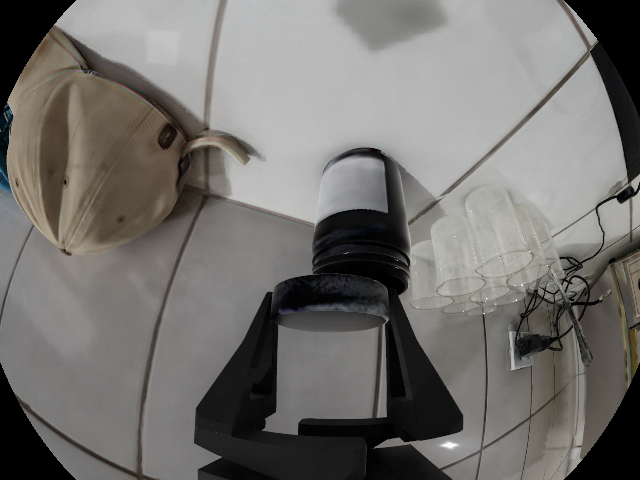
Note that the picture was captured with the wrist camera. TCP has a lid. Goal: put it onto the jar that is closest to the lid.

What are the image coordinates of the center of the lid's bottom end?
(330, 295)

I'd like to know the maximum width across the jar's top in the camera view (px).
96

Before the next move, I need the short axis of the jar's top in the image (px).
33

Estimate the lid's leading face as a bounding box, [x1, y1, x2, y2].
[273, 273, 387, 309]

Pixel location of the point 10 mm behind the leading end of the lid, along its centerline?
(329, 312)

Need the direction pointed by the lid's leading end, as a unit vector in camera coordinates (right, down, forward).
[0.03, -0.85, 0.52]

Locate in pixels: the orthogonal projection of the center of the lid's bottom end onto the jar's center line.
(359, 299)

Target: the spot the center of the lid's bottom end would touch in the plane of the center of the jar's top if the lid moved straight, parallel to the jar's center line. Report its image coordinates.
(331, 284)

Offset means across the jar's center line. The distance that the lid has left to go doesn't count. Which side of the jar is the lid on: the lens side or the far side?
the lens side

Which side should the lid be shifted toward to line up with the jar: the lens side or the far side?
the far side

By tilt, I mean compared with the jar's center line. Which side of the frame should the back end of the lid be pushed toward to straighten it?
Left

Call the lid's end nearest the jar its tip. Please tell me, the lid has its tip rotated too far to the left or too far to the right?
Too far to the left.
